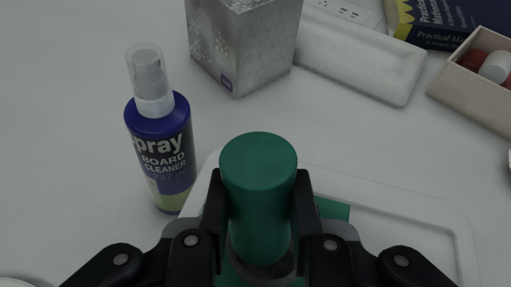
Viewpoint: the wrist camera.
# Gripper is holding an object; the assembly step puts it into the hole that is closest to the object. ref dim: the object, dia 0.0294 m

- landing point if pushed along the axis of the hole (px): (260, 239)
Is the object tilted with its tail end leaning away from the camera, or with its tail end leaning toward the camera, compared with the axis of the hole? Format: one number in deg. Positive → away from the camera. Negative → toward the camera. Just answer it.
5
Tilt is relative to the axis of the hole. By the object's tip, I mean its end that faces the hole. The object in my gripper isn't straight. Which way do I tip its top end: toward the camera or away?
Toward the camera.
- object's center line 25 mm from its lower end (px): (259, 209)
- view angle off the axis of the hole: 22 deg
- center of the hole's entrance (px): (268, 243)
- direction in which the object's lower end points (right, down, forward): [0.03, 0.70, 0.71]
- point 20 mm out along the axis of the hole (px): (272, 227)
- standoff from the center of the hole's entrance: 2.1 mm
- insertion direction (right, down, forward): [-0.07, 0.61, 0.79]
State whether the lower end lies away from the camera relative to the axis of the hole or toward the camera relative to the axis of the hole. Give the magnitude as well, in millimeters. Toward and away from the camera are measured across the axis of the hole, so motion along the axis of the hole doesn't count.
1.1 mm away
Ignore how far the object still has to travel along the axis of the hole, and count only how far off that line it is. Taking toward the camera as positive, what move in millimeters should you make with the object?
1.1 mm
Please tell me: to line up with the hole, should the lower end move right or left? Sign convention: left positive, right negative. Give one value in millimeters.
-4.4
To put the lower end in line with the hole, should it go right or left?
right
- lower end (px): (260, 237)
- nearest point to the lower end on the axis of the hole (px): (268, 242)
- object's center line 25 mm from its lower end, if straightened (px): (265, 215)
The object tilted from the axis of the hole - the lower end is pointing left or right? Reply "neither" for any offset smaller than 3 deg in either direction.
right
